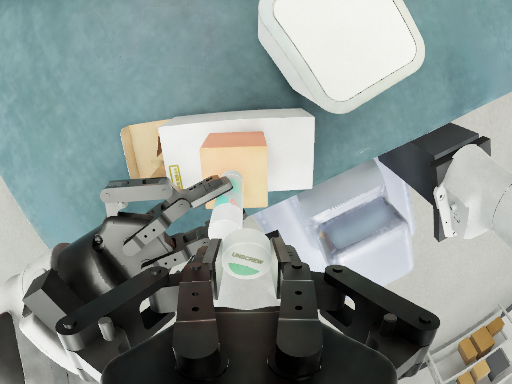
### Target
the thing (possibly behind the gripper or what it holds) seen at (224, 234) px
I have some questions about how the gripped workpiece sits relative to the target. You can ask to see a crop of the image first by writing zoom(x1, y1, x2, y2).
zoom(170, 170, 320, 320)
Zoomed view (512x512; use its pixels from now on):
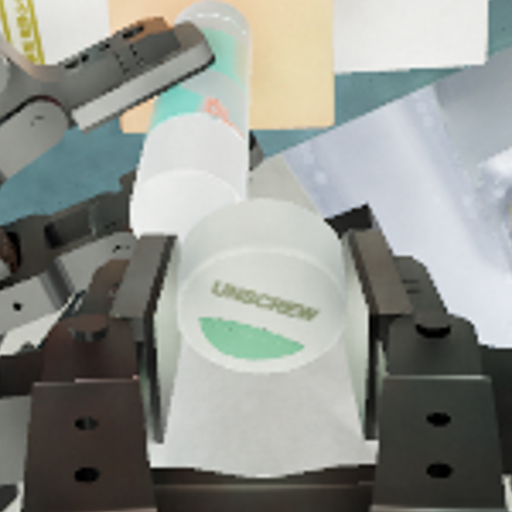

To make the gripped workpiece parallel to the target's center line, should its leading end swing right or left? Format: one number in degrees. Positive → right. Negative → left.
1

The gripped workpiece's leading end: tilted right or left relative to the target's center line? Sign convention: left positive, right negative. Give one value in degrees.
1

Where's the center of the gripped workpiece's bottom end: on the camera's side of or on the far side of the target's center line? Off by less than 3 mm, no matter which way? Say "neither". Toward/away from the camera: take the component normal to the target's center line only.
camera's side

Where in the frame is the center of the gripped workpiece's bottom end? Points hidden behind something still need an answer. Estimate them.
[261, 266]

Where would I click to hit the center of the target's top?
[187, 220]

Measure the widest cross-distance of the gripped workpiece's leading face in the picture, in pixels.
167 px

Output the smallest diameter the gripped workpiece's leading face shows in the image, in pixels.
128 px

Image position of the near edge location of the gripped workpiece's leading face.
[268, 198]

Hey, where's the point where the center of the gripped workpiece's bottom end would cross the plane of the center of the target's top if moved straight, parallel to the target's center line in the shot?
[261, 212]
